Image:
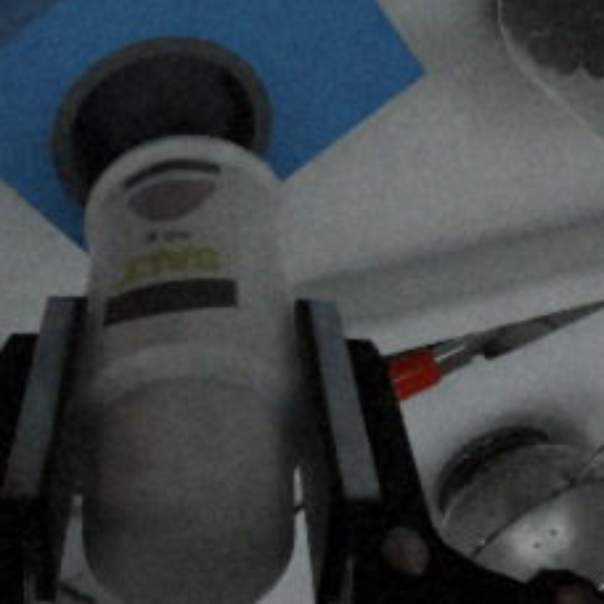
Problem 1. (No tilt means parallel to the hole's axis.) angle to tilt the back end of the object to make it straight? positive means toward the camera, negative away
-3°
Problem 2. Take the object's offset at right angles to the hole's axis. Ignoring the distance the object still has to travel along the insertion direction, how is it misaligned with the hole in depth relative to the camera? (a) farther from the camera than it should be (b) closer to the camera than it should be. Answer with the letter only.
a
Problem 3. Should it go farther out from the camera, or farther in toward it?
Farther in toward the camera, 4.1 mm.
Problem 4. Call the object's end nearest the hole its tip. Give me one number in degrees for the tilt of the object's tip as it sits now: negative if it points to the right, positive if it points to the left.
-11°
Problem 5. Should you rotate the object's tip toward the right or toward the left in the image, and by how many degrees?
Toward the left, 11°
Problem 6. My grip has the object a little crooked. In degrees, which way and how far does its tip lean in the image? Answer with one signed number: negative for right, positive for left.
-11°
